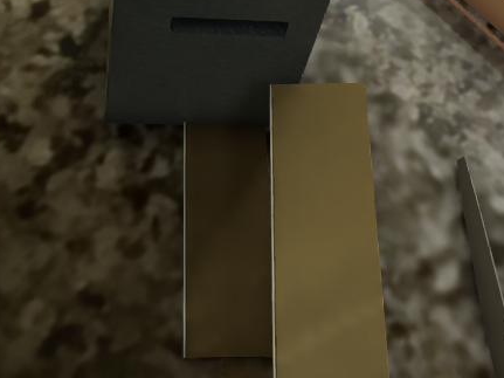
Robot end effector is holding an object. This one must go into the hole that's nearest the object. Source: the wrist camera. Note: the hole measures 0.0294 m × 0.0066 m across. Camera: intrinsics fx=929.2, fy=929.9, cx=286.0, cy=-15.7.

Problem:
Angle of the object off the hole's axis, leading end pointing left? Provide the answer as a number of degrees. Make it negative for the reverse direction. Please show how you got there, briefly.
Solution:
Leading end at [317, 84]
50 mm back along its center line: [326, 282]
If it were straight, that would be at [341, 281]
The difference has a component of 14.5 px left
At about 4.61 px/mm, that's 14.5 / 4.61 = 3.1 mm
Its rear end leans asin(3.1 / 50) = 4° that way, so its leading end points right
Answer: -4

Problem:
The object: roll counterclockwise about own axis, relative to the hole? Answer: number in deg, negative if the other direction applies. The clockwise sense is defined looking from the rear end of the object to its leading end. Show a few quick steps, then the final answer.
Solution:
Across its leading end, its midline runs from [270, 85] to [363, 83]
Matched to the hole, that would run from [271, 80] to [362, 88]
So it's rolled about 11° counterclockwise
Answer: 11

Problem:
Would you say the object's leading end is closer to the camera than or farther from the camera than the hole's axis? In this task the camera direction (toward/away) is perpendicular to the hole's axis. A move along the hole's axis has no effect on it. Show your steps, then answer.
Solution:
Leading end at [317, 84], hole at [229, 27]
Gap along the axis ≈ 13.1 mm
Pushed straight in, it lands at [311, 41]
Its miss has a component of 21.4 px farther from the camera
Scale that way ≈ 2.25 px/mm
Offset = 21.4 / 2.25 = 9.5 mm
Answer: farther

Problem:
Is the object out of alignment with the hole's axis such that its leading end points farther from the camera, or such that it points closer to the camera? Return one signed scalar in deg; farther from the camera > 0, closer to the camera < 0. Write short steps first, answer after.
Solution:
Leading end at [317, 84]
50 mm back along its center line: [326, 282]
If it were straight, that would be at [341, 281]
The difference has a component of 0.4 px farther from the camera
At about 1.65 px/mm, that's 0.4 / 1.65 = 0.2 mm
Its rear end leans asin(0.2 / 50) = 0° that way
Answer: 0

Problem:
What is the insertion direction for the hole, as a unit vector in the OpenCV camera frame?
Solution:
[-0.08, -0.79, 0.61]

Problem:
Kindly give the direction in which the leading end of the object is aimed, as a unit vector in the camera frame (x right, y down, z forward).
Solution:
[-0.02, -0.79, 0.61]

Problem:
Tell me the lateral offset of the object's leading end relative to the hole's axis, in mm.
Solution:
22.6

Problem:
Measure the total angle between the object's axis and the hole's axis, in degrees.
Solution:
4
